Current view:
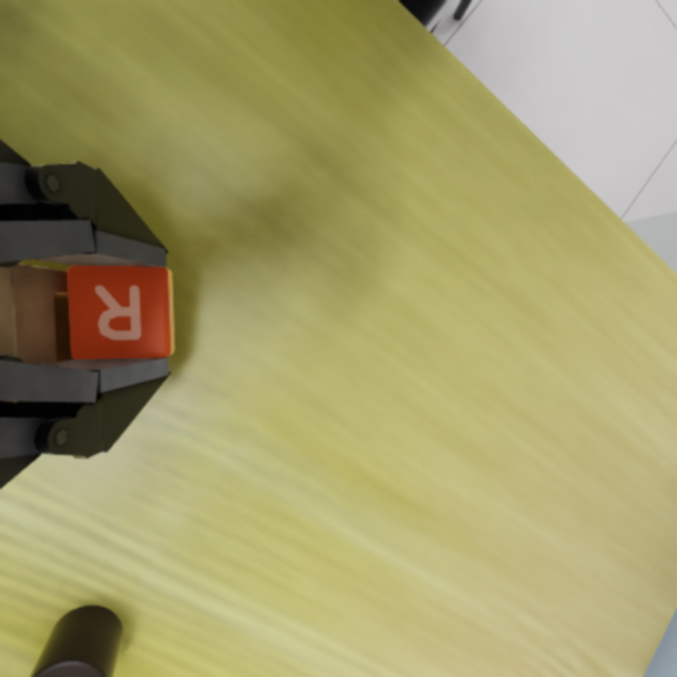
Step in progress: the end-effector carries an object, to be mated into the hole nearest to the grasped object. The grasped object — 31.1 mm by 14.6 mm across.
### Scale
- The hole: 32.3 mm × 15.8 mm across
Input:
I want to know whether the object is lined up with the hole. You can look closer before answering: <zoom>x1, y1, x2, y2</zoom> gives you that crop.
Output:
<zoom>0, 210, 240, 450</zoom>
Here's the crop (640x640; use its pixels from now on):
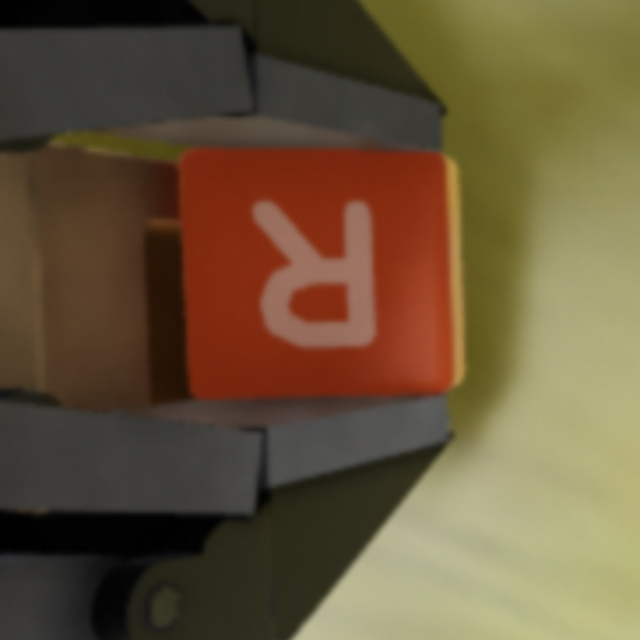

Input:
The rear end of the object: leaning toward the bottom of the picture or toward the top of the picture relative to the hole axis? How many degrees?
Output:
1 deg up

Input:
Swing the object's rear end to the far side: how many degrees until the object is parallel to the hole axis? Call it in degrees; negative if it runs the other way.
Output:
-12

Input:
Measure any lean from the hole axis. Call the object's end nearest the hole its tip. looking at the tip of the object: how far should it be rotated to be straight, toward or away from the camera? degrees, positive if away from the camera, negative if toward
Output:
+12°

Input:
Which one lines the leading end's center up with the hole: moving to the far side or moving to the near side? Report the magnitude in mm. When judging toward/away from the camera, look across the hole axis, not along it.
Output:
1.2 mm to the near side

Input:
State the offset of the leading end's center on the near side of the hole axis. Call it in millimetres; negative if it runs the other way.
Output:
-1.2
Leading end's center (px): [198, 275]
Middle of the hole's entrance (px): [185, 350]
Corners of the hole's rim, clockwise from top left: [142, 218], [214, 223], [223, 468], [154, 489]
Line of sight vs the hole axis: 61 deg
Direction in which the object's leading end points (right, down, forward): [-0.98, 0.03, -0.22]
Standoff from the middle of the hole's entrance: 1.2 mm
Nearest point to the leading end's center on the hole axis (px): [194, 350]
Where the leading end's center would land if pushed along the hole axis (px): [189, 275]
